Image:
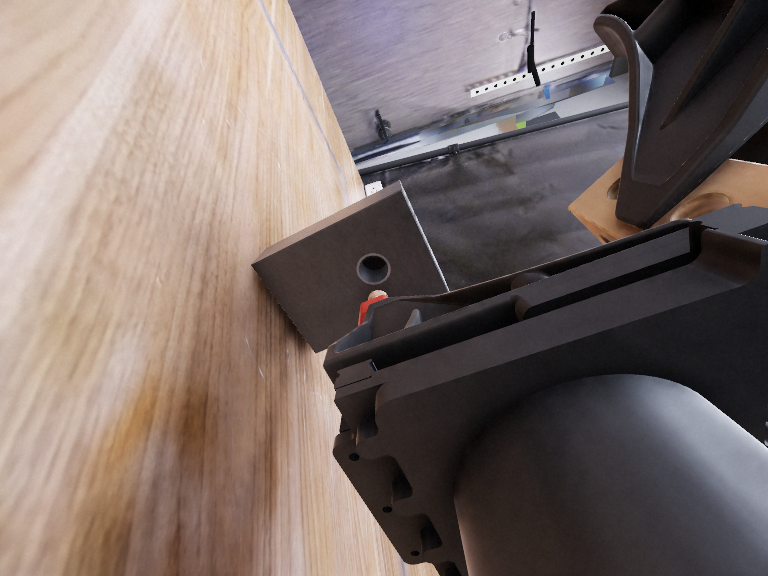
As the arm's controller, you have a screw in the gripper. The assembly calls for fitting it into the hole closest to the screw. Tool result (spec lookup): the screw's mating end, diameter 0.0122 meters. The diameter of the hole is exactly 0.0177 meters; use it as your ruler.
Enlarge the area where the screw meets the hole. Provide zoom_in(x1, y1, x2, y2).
zoom_in(330, 230, 440, 340)
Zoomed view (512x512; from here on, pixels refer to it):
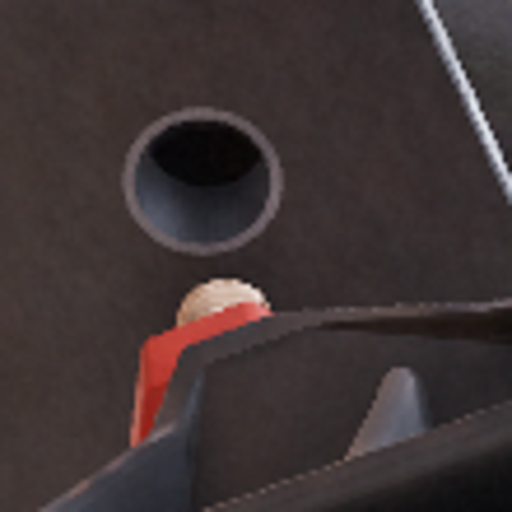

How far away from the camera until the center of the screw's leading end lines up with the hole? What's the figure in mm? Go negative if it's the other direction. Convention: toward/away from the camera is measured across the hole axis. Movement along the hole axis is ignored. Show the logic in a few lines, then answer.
Leading end at (223, 319), hole at (202, 183)
Gap along the axis ≈ 6.9 mm
Pushed straight in, it lands at (224, 294)
Its miss has a component of 110.5 px farther from the camera
Scale that way ≈ 6.83 px/mm
Offset = 110.5 / 6.83 = 16.2 mm
=> -16.2

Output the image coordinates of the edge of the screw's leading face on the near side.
(225, 276)

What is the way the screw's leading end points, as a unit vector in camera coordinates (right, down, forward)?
[-0.08, -0.40, 0.91]

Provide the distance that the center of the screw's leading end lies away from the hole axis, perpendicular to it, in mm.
16.6 mm

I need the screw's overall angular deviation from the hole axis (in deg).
5°
